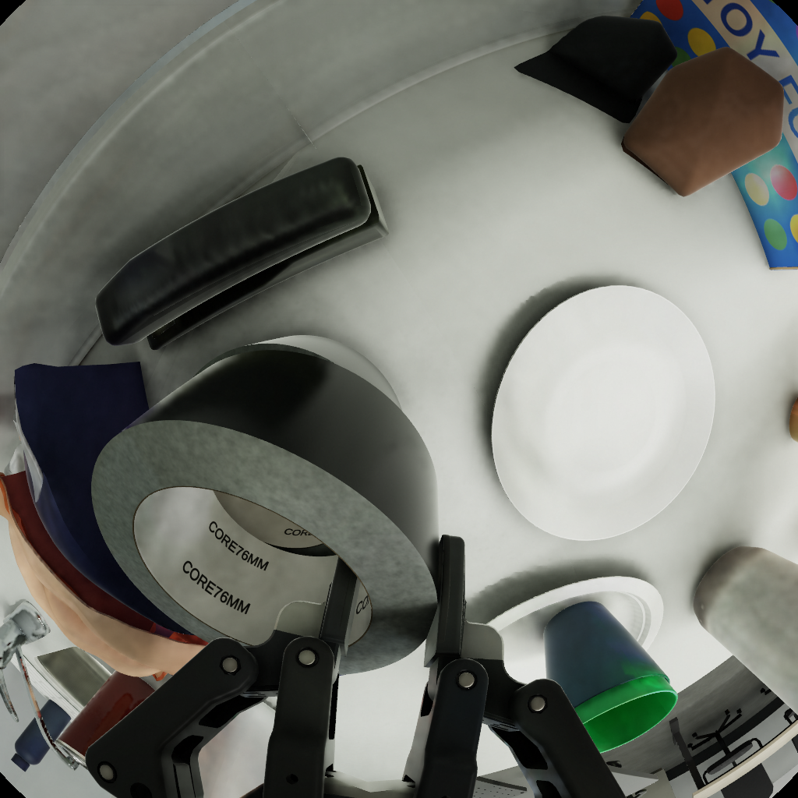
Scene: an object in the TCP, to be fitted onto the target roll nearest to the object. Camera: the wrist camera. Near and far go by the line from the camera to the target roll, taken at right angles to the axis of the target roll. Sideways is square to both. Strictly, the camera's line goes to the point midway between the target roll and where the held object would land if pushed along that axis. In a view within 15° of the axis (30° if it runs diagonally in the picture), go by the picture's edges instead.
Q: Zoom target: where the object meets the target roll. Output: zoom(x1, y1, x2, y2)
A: zoom(90, 250, 540, 700)
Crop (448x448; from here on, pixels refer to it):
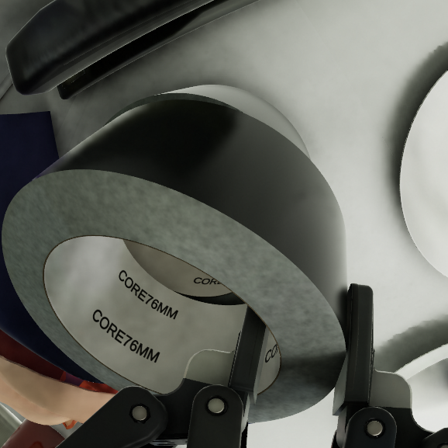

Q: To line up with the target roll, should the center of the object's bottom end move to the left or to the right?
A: Left

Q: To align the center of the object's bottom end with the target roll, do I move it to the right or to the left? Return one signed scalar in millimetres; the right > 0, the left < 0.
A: -9.4

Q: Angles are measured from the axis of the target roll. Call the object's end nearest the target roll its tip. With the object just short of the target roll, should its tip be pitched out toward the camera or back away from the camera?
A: Back away from the camera

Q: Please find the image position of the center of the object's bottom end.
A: (201, 238)

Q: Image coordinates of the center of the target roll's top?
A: (184, 222)

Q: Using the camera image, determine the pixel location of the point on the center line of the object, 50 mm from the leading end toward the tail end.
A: (153, 336)

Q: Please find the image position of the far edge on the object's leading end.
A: (148, 301)

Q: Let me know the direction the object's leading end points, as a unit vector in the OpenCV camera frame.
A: [0.08, -0.41, 0.91]

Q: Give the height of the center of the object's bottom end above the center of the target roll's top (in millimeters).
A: 10.8 mm

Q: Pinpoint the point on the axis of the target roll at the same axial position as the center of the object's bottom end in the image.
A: (175, 232)

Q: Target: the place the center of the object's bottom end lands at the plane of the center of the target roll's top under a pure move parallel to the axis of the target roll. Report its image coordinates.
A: (208, 227)

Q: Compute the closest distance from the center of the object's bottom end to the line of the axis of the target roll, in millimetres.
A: 11.0 mm
